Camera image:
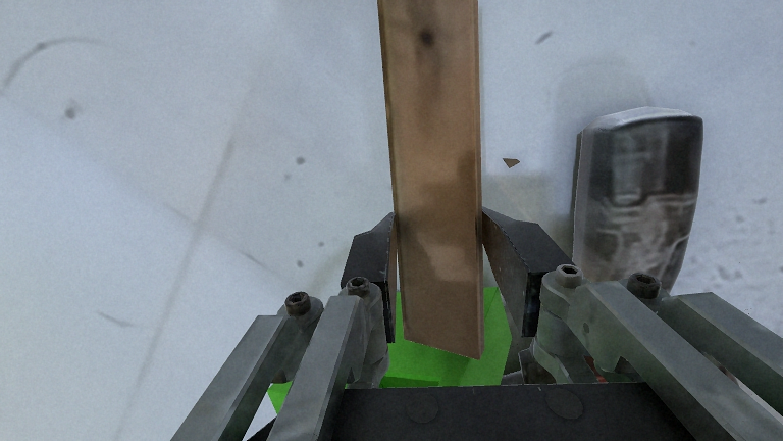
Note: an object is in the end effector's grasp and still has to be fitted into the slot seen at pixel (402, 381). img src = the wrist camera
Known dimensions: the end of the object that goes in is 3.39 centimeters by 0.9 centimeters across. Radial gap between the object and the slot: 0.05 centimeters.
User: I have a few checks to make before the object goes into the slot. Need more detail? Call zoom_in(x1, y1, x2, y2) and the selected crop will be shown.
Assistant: zoom_in(190, 11, 620, 441)
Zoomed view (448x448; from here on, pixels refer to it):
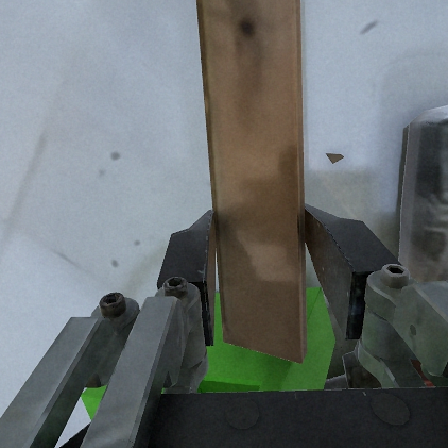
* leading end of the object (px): [263, 348]
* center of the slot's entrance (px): [222, 385]
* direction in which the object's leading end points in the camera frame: [0.08, 0.97, 0.21]
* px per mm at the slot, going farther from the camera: 1.5
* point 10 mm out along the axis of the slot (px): [215, 365]
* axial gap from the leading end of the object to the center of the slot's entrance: 12.5 mm
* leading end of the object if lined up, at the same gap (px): [213, 360]
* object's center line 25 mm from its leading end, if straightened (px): [247, 294]
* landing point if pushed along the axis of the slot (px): [272, 373]

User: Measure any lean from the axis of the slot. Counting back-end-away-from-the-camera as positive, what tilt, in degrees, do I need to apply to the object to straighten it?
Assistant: 2.8 degrees

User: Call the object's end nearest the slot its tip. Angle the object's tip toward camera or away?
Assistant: toward

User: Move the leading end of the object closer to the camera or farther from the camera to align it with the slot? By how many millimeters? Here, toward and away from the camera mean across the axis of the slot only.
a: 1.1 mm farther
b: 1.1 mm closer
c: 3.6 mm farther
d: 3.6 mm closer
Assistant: c

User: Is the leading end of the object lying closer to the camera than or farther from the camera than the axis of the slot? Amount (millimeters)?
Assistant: 3.6 mm closer

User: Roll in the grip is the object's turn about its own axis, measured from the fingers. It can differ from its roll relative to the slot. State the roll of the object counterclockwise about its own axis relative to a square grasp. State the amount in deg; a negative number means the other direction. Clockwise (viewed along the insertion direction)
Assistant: -26.2

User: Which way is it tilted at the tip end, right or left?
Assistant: left

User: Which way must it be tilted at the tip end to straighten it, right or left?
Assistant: right
